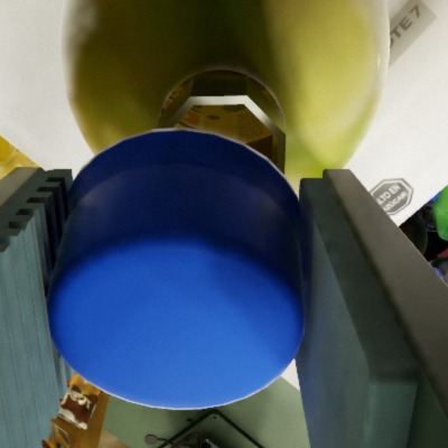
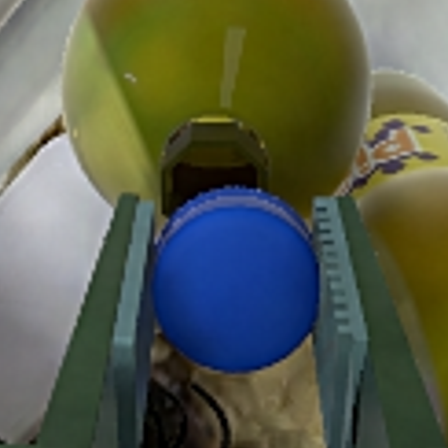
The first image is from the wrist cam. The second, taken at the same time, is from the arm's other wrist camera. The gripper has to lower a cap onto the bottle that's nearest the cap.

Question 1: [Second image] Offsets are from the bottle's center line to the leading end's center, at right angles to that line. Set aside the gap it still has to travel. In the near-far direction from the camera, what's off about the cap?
It's too far from the camera.
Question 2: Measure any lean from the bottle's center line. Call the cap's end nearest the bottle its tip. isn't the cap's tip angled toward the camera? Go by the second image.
no
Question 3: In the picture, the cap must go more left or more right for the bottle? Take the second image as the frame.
More left
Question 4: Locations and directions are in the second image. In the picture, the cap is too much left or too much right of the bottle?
Too much right
